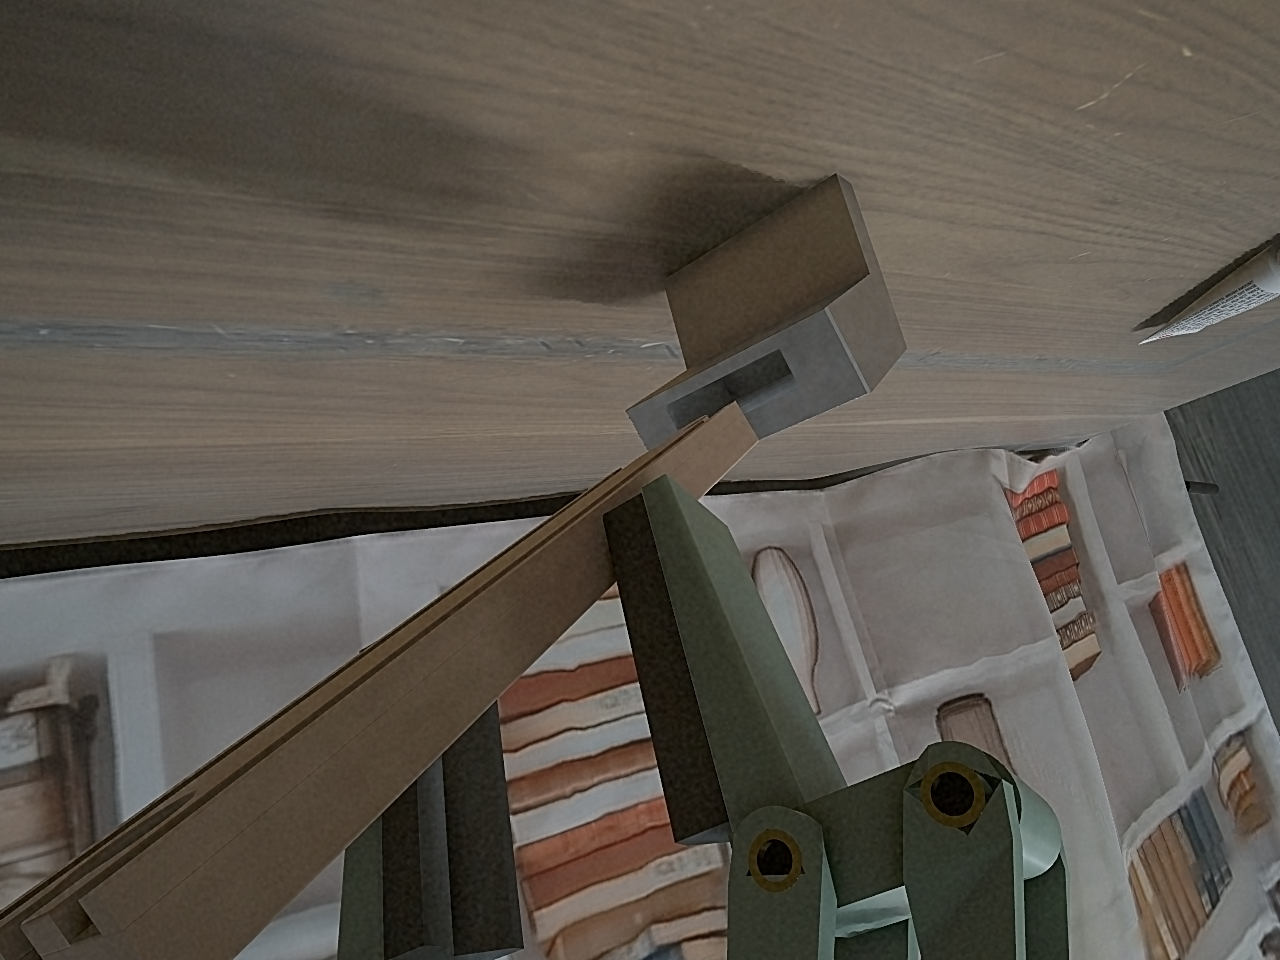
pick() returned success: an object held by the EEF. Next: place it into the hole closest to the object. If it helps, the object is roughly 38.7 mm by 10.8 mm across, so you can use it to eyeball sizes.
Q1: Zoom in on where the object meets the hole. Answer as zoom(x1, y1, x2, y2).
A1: zoom(340, 270, 930, 860)
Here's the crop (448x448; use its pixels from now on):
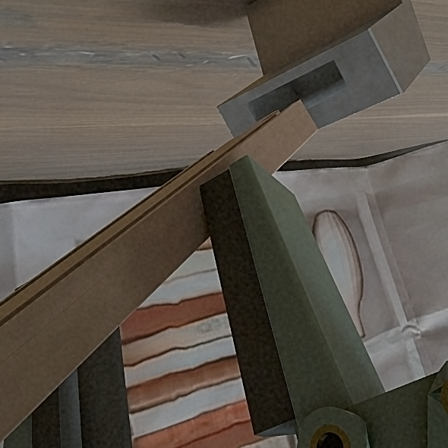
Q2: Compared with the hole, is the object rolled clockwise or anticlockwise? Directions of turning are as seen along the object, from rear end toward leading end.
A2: anticlockwise
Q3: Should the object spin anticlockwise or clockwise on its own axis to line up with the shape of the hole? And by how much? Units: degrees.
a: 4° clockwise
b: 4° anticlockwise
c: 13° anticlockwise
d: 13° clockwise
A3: a
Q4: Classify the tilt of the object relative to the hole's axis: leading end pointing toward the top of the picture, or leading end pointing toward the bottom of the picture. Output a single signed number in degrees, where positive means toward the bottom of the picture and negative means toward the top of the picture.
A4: 5
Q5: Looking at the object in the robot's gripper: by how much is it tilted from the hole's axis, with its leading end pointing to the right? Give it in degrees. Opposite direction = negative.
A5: -4
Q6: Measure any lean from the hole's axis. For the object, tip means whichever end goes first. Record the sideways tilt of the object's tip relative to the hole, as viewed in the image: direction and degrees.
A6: Left, 4°
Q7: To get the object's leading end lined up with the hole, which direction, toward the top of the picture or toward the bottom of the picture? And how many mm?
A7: up, 4 mm
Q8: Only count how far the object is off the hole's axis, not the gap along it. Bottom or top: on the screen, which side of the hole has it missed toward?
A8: bottom
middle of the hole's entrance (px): x=295, y=96
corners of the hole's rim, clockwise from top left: x=246, y=103, x=333, y=59, x=349, y=89, x=260, y=130
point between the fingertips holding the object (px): x=152, y=243
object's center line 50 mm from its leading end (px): x=215, y=178
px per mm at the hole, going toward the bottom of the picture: 2.6
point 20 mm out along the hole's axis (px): x=272, y=115
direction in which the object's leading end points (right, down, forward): [0.41, -0.32, 0.86]
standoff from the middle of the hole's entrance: 20 mm
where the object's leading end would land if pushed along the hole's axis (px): x=299, y=108
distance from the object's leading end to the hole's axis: 5 mm
